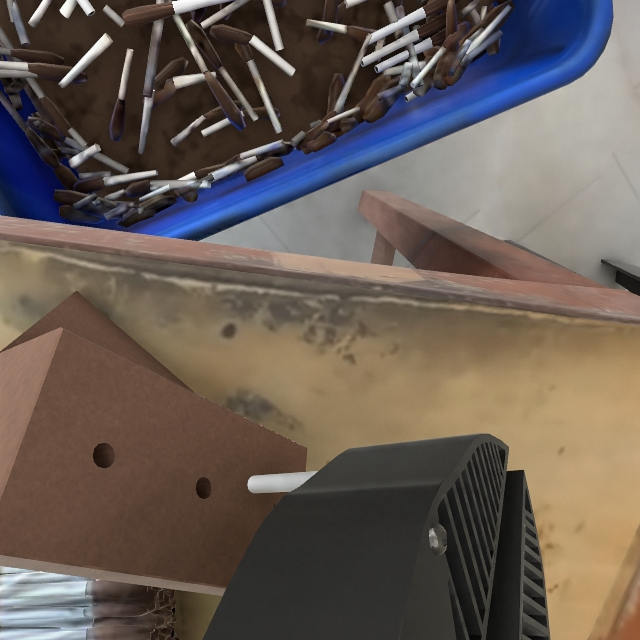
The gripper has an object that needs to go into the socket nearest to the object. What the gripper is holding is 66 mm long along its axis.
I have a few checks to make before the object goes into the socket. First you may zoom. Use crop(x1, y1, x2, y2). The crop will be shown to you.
crop(180, 430, 350, 600)
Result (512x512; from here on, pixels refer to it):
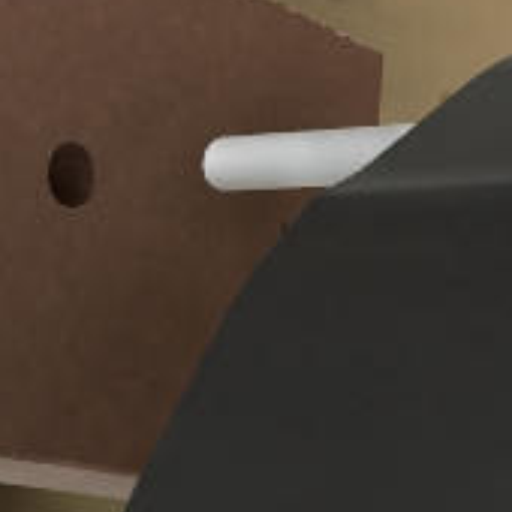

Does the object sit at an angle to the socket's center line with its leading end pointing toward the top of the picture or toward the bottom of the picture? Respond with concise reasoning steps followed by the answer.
Leading end at x=219, y=164
10 mm back along its center line: x=302, y=158
If it were straight, that would be at x=304, y=154
The difference has a component of 4.0 px toward the bottom of the picture
At about 11.8 px/mm, that's 4.0 / 11.8 = 0.3 mm
Its tail end leans asin(0.3 / 10) = 2° that way, so its leading end points toward the top of the picture
Answer: Up

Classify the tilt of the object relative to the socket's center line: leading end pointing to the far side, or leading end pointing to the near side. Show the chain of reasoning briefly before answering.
If it were straight, the object would be seen about 49° from end-on
It's seen about 46° from end-on
Its tail end leans 49 - 46 = 3° to the near side, so its leading end points to the far side
Answer: Far side

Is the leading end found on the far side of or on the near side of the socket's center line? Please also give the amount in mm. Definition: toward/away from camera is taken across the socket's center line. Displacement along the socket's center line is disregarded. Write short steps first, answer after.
Leading end at x=219, y=164, socket at x=71, y=175
Gap along the axis ≈ 16.3 mm
Pushed straight in, it lands at x=93, y=178
Its miss has a component of 21.7 px to the far side
Scale that way ≈ 7.68 px/mm
Offset = 21.7 / 7.68 = 2.8 mm
Answer: 2.8 mm to the far side
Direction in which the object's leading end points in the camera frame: [-0.80, 0.22, 0.56]
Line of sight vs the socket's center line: 44 degrees
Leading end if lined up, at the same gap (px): x=198, y=160
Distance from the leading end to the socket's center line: 2.9 mm
